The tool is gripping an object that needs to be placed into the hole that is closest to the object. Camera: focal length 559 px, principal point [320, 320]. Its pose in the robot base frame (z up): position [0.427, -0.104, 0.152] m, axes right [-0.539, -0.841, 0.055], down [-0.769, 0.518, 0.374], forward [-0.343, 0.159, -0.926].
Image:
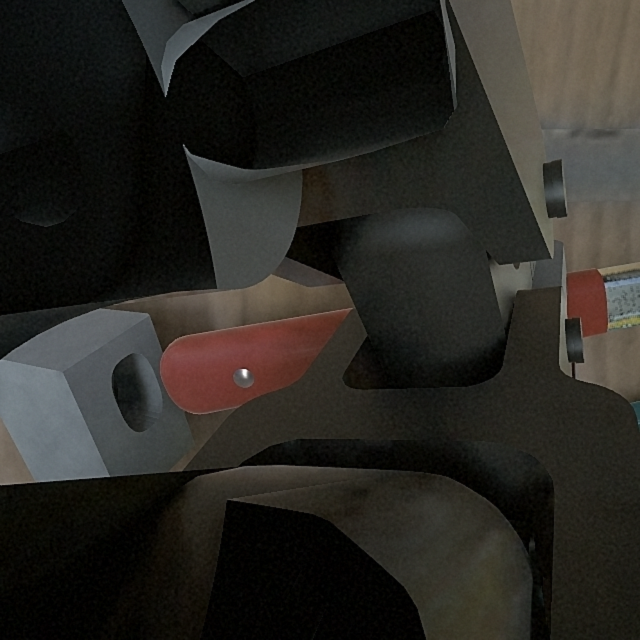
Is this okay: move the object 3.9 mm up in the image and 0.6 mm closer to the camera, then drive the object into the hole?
No. That move goes the wrong way. Swing the object's rear end 19° down in the image and 14° closer to the camera, pivoting on its leading end. Move the object 3.9 mm down in the image and 0.6 mm closer to the camera. Then slide it straight in.
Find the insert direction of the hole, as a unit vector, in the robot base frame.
[0.35, 0.76, -0.55]
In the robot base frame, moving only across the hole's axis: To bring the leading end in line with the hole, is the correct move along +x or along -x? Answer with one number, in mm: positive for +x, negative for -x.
-1.8
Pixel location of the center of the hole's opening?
[138, 392]
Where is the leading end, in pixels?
[167, 380]
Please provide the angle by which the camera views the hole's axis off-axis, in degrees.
43°
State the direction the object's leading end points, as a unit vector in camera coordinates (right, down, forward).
[-0.96, 0.18, 0.22]
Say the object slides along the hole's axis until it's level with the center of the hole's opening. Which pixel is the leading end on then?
[144, 375]
